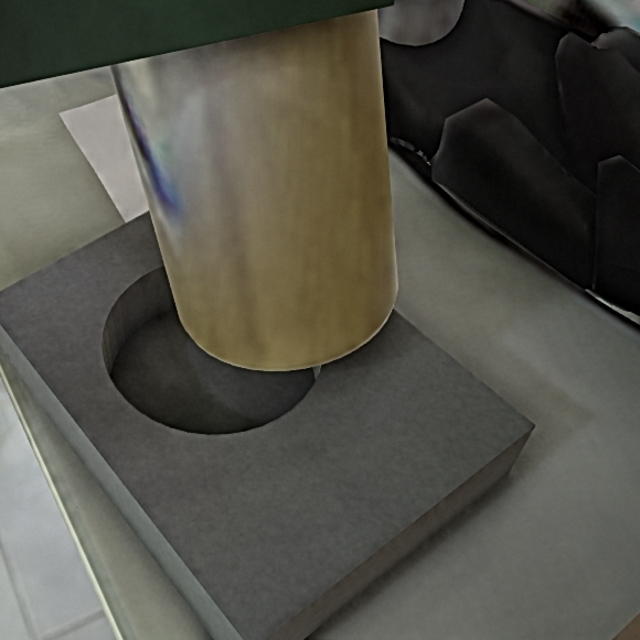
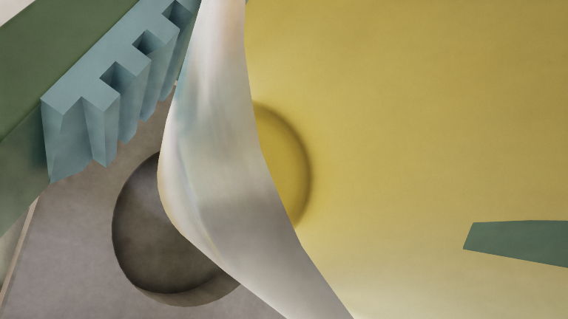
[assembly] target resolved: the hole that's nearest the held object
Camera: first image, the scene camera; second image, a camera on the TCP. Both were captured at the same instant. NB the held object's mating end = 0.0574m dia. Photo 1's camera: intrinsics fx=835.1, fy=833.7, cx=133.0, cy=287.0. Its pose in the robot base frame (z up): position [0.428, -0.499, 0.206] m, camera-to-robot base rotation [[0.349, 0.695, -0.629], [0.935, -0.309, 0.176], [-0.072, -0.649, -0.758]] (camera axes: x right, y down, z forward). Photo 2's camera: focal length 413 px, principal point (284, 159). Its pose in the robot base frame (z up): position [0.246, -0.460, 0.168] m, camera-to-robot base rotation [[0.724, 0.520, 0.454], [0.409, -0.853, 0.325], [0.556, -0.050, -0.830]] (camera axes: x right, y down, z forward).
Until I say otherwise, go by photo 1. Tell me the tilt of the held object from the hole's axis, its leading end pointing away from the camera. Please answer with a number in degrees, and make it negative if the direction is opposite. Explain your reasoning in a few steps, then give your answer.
If it were straight, the held object would be seen about 40° from end-on
It's seen about 50° from end-on
Its rear end leans 50 - 40 = 10° further from the camera, so its leading end points nearer to the camera
Answer: -10

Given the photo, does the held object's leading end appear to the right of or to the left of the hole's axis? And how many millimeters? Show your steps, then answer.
Leading end at (286, 299), hole at (211, 338)
Gap along the axis ≈ 8.2 mm
Pushed straight in, it lands at (284, 319)
Its miss has a component of 71.6 px to the right
Scale that way ≈ 3.73 px/mm
Offset = 71.6 / 3.73 = 19.2 mm
Answer: 19.2 mm right

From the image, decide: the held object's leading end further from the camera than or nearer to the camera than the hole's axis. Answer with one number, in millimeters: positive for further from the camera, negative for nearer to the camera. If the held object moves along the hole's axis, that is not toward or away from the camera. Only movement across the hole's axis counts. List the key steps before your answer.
Photo 1: leading end at (286, 299), hole at (211, 338)
Photo 2: leading end at (238, 176), hole at (198, 223)
Let g be the gap along the axis, d the offset away from photo 1's camera, and s the offset to the right in photo 1
s ≈ 19.2 mm
In photo 1 it looks 10.2 mm out along the axis: 0.6 g + 0.8 d - 0.06 s = 10.2
In photo 2 it looks 10.0 mm out along the axis: 0.39 g - 0.67 d + 0.64 s = 10.0
Solving: g = 8.1 mm, d = 8.1 mm
Answer: 8.1

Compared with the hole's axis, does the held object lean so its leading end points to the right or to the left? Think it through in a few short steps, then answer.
Leading end at (286, 299)
50 mm back along its center line: (259, 134)
If it were straight, that would be at (301, 154)
The difference has a component of 41.9 px to the left
At about 4.53 px/mm, that's 41.9 / 4.53 = 9.2 mm
Its rear end leans asin(9.2 / 50) = 11° that way, so its leading end points to the right
Answer: Right
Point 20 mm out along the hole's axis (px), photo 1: (211, 290)
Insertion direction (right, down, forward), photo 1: [0.07, 0.65, 0.76]
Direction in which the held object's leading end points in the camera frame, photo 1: [0.23, 0.77, 0.60]
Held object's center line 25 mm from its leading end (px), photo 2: (256, 171)
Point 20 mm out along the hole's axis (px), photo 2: (222, 228)
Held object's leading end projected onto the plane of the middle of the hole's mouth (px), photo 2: (228, 176)
